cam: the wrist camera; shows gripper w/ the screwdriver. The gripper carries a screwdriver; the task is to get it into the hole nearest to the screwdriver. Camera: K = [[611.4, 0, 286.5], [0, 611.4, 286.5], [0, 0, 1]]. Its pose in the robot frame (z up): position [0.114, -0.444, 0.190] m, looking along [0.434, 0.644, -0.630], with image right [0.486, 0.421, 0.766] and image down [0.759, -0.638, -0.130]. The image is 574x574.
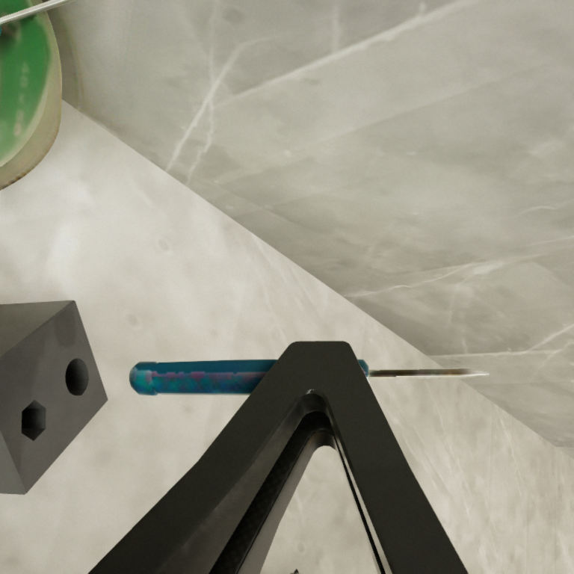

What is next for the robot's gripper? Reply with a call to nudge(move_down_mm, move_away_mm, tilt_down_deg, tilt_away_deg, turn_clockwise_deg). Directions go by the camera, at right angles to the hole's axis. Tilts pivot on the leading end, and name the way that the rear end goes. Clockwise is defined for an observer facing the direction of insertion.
nudge(-0.4, 0.1, 0, -5, 0)

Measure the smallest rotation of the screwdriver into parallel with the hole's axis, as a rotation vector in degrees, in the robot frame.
[4, -4, 0]

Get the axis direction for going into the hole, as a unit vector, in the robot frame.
[-0.30, -0.25, -0.92]

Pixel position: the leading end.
(132, 378)

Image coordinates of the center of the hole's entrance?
(77, 377)

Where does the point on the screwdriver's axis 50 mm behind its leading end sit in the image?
(344, 375)

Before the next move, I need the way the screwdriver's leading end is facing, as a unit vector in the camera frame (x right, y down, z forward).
[-0.98, 0.04, 0.20]

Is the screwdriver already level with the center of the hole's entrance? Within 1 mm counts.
no

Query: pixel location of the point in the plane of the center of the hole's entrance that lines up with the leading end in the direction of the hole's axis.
(76, 379)
